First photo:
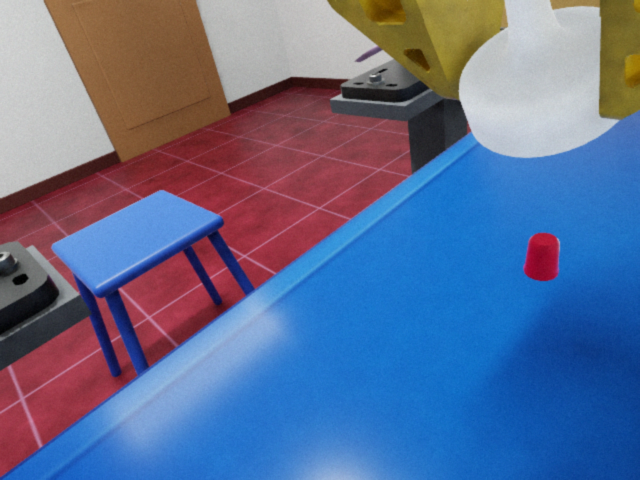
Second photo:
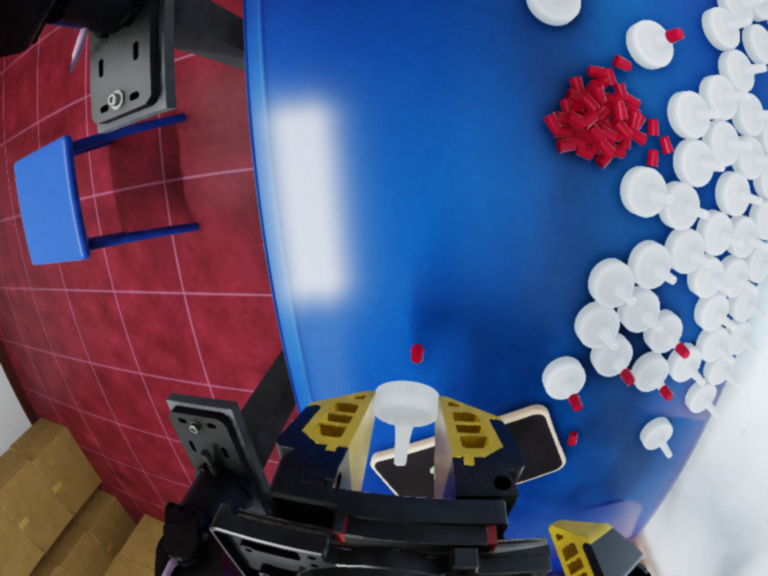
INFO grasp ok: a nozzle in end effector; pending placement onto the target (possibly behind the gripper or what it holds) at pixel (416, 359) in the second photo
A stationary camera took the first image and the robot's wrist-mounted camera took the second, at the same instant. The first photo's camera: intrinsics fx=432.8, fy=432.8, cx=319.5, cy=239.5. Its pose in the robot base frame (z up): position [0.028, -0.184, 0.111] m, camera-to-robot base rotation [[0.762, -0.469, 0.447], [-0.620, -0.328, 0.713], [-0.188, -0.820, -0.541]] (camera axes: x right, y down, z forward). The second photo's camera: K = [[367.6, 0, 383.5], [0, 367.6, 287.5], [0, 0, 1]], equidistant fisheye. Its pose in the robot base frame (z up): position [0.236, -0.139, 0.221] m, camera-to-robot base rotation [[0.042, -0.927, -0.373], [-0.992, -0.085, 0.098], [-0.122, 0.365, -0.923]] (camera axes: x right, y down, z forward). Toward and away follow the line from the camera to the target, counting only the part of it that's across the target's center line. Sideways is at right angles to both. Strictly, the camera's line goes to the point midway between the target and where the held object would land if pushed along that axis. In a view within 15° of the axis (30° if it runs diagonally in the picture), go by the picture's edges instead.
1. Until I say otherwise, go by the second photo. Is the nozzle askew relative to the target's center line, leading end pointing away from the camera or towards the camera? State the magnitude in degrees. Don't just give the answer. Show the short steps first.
If it were straight, the nozzle would be seen about 38° from end-on
It's seen about 65° from end-on
Its back end leans 65 - 38 = 27° away from the camera, so its leading end points towards the camera
Final answer: 27° towards
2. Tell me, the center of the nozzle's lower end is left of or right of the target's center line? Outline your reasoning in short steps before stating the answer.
Leading end at (407, 395), target at (416, 359)
Gap along the axis ≈ 35.1 mm
Pushed straight on, it lands at (411, 358)
Its miss has a component of 5.4 px left
Scale that way ≈ 1.73 px/mm
Offset = 5.4 / 1.73 = 3.1 mm
Final answer: left
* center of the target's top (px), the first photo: (544, 239)
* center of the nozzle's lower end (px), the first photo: (545, 100)
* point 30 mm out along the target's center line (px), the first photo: (557, 125)
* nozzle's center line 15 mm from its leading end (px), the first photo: (534, 42)
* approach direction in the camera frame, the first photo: [0.19, 0.82, 0.54]
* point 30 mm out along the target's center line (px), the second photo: (414, 390)
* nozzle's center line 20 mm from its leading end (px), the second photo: (403, 432)
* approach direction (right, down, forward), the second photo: [0.12, -0.37, 0.92]
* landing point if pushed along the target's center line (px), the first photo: (533, 234)
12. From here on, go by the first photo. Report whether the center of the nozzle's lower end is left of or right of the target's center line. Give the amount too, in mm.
2.7 mm left
